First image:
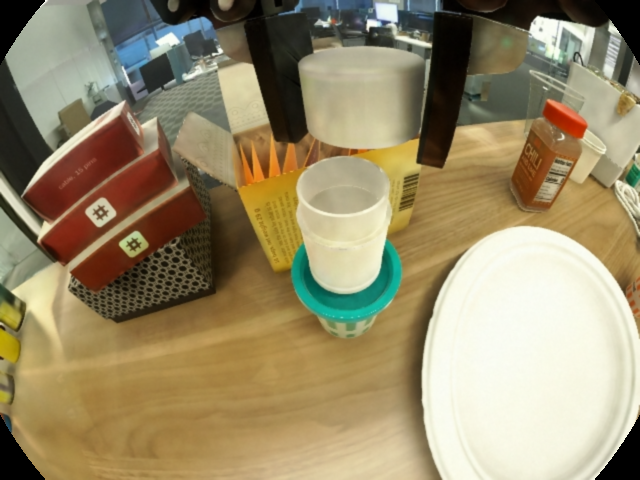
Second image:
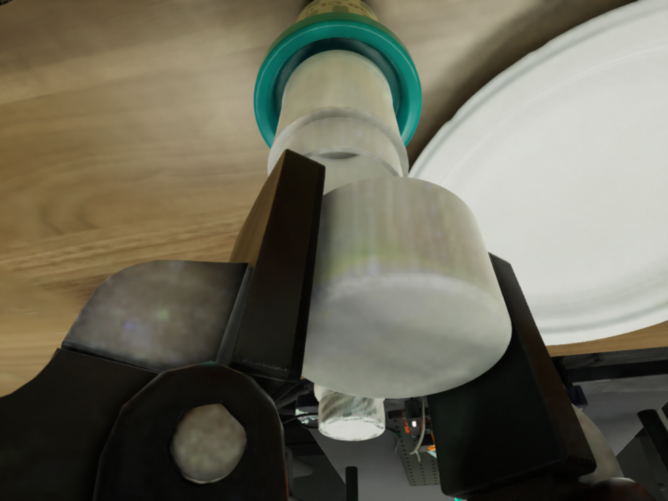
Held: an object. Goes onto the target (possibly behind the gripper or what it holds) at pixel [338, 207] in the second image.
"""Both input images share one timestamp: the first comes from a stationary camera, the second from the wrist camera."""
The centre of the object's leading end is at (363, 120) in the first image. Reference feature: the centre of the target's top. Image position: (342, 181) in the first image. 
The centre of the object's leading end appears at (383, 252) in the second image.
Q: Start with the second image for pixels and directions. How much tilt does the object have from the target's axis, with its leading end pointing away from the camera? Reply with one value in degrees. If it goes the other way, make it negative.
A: 0
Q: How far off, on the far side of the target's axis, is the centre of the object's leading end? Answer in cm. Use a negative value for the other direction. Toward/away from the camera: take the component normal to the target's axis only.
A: -0.4
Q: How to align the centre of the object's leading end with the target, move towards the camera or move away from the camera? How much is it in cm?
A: Away, 0.4 cm
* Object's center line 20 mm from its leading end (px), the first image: (361, 53)
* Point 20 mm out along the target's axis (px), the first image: (339, 124)
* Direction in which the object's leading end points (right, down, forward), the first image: [0.12, 0.61, 0.78]
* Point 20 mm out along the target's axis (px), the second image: (337, 278)
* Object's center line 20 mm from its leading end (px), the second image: (392, 354)
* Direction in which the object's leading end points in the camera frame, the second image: [0.02, -0.71, 0.70]
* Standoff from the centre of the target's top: 1.8 cm
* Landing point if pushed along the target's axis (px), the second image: (376, 190)
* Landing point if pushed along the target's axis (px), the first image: (363, 169)
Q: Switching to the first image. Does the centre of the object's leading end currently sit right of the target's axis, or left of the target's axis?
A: Right
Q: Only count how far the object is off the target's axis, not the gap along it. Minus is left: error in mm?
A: 7 mm
